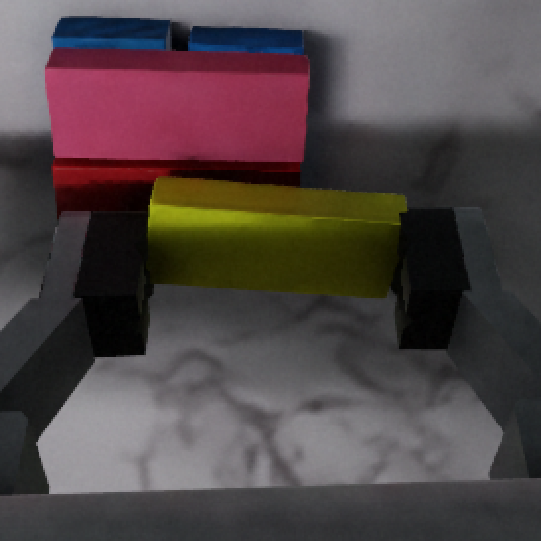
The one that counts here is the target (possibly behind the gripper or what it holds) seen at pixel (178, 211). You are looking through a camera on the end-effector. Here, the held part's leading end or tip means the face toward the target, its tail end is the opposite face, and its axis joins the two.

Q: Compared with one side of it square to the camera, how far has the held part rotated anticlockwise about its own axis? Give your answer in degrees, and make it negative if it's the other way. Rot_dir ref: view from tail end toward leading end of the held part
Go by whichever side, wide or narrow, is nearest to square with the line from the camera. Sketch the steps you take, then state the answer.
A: Across its leading end, its midline runs from (150, 213) to (393, 232)
Square to the camera, that would run from (151, 226) to (396, 219)
So it's rolled about 8° clockwise
So: -8
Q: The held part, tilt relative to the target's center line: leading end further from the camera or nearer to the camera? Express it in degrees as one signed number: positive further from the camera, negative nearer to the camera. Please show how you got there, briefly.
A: Leading end at (274, 223)
10 mm back along its center line: (275, 270)
If it were straight, that would be at (274, 268)
The difference has a component of 2.7 px further from the camera
At about 4.35 px/mm, that's 2.7 / 4.35 = 0.6 mm
Its tail end leans asin(0.6 / 10) = 3° that way, so its leading end points nearer to the camera
So: -3
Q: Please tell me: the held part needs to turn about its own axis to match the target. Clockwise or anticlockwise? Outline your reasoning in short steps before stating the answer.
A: Across its leading end, its midline runs from (150, 213) to (393, 232)
Matched to the target, that would run from (150, 223) to (396, 223)
So it's rolled about 6° clockwise
So: Anticlockwise
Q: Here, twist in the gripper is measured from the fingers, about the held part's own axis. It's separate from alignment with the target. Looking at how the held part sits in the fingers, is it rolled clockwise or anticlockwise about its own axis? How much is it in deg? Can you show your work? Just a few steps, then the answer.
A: Across its leading end, its midline runs from (150, 213) to (393, 232)
Square in the fingers, that would run from (150, 224) to (396, 221)
So it's rolled about 7° clockwise
So: 7° clockwise
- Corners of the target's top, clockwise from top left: (49, 166), (302, 170), (297, 252), (59, 249)
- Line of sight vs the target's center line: 45°
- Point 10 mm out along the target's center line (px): (171, 254)
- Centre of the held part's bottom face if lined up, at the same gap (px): (176, 225)
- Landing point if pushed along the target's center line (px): (275, 209)
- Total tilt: 4°
